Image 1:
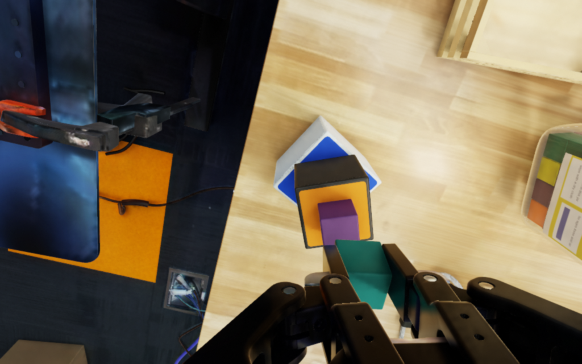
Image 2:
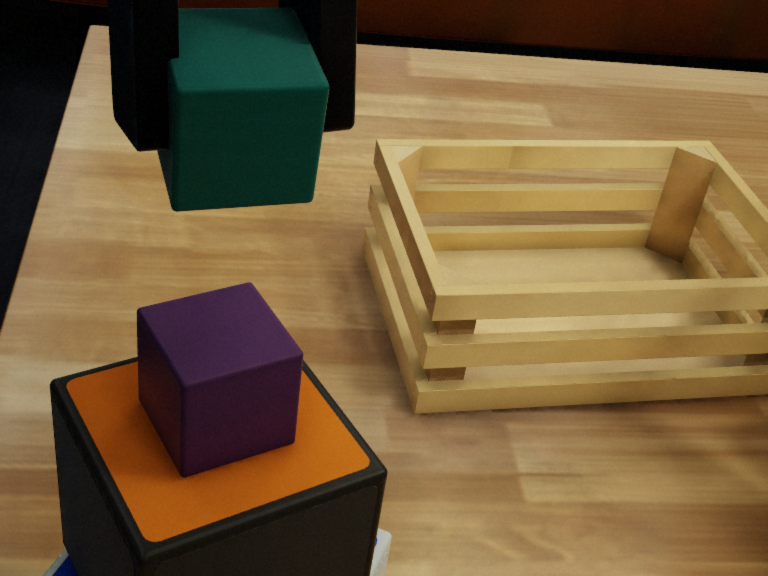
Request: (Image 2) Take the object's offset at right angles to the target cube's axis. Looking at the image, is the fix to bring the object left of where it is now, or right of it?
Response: The fix is to bring it left.

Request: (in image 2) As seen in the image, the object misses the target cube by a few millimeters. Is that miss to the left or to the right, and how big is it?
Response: To the right, 0.8 mm

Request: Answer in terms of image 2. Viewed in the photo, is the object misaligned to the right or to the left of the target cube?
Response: Right

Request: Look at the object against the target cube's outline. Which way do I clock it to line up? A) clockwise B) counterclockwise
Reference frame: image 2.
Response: B

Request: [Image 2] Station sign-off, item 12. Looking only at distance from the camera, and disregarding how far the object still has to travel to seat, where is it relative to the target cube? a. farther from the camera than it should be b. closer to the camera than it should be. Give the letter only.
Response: a

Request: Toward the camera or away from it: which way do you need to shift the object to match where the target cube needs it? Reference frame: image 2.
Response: Toward

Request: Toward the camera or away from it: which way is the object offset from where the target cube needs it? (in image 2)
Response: Away

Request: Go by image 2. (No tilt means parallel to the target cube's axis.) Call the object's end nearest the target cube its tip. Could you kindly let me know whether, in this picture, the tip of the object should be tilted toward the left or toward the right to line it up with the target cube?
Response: The tip should be tilted toward the right.

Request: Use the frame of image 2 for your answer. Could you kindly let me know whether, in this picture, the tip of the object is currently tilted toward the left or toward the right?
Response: The tip is tilted toward the left.

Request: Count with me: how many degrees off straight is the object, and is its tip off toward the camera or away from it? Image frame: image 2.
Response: 6 degrees, away from the camera.

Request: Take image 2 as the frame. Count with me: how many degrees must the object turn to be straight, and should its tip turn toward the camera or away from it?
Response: 6 degrees, toward the camera.

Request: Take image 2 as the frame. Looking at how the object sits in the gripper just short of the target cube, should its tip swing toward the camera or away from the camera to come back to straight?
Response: Its tip should swing 6° toward the camera.

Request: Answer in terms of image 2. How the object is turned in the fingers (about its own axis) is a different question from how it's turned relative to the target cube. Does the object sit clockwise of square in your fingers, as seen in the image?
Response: Yes

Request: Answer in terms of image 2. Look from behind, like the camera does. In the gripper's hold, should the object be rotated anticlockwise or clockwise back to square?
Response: It should be rotated anticlockwise by 5 degrees.

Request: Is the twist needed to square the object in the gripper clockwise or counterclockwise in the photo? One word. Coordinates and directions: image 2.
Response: counterclockwise
